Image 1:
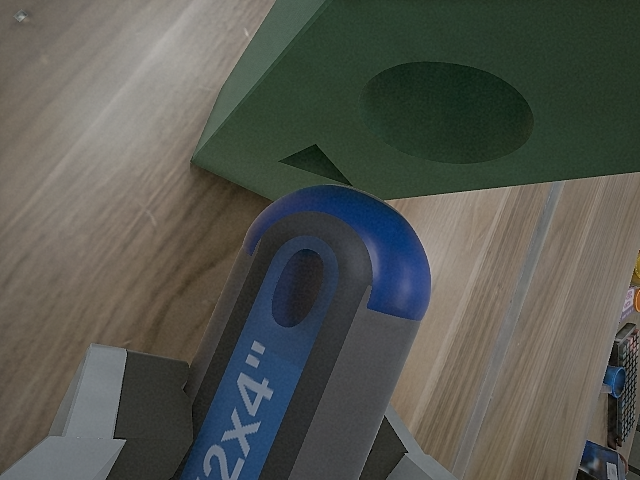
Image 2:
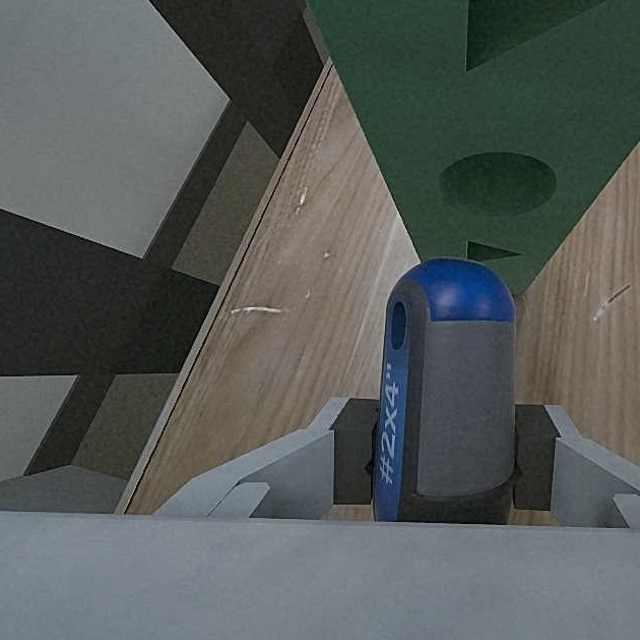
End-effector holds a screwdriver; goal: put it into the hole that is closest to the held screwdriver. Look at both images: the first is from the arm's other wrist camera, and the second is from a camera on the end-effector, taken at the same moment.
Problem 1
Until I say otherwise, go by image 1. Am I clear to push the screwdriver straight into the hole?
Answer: Not yet. Tilt the screwdriver's back end 4 degrees to the right and 5 degrees toward the viewer, pivoting on its leading end. Shift the screwdriver 9 mm to the right and 7 mm away from the viewer. Then push it straight in.
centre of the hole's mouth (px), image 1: (437, 123)
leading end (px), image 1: (364, 198)
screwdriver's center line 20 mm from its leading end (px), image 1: (322, 300)
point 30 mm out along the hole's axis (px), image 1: (395, 258)
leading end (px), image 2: (453, 260)
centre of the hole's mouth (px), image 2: (495, 190)
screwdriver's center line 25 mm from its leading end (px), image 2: (449, 355)
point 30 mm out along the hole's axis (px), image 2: (495, 289)
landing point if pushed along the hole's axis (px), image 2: (457, 188)
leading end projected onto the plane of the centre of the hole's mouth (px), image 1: (400, 91)
